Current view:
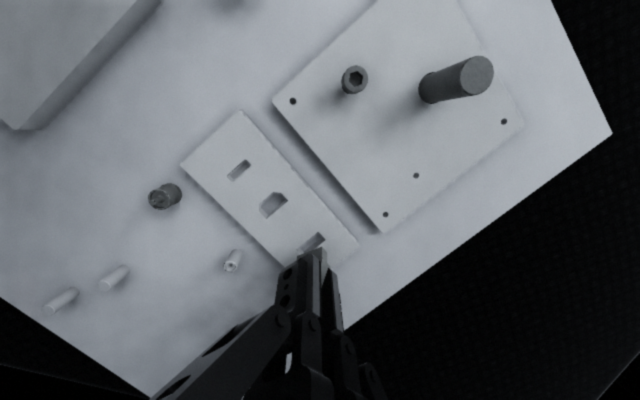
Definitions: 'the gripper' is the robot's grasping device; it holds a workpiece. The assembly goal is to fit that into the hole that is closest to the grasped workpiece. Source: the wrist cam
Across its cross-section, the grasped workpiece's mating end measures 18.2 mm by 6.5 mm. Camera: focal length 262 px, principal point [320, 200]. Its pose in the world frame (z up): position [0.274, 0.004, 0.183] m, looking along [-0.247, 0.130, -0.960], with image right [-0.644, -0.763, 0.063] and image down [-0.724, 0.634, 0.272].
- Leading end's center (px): [311, 254]
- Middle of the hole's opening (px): [310, 245]
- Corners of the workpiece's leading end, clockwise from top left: [296, 255], [322, 246], [327, 252], [302, 262]
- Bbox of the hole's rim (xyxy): [295, 231, 325, 257]
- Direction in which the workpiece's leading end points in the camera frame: [0.02, -0.59, 0.81]
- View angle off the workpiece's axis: 48.2°
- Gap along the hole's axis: 10.2 mm
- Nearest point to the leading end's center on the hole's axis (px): [311, 252]

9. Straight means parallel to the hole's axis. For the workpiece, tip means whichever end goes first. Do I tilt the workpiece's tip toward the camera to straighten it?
No.

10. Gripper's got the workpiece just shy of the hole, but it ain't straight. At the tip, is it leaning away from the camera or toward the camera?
Toward

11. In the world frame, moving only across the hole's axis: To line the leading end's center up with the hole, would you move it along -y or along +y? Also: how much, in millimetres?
-y, 0.7 mm

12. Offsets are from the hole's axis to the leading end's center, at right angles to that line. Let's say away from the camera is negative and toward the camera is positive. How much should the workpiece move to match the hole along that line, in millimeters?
+1.6 mm

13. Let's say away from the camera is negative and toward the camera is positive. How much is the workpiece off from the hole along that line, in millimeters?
-1.6 mm

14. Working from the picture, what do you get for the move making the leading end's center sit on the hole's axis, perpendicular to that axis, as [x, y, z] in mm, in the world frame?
[1.5, -0.7, 0.0]

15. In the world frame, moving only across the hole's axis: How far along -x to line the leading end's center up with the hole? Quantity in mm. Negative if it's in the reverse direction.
-1.5

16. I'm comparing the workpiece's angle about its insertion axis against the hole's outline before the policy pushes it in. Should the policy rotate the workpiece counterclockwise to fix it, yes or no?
Yes.

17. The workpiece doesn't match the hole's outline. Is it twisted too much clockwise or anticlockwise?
clockwise

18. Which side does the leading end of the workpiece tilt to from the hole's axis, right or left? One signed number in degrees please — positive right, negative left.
5.9

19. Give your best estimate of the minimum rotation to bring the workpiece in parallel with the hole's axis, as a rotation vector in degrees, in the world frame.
[17, 13, 0]

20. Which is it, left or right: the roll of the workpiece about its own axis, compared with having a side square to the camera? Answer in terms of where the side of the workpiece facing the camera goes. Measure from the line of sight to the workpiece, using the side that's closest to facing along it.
Left
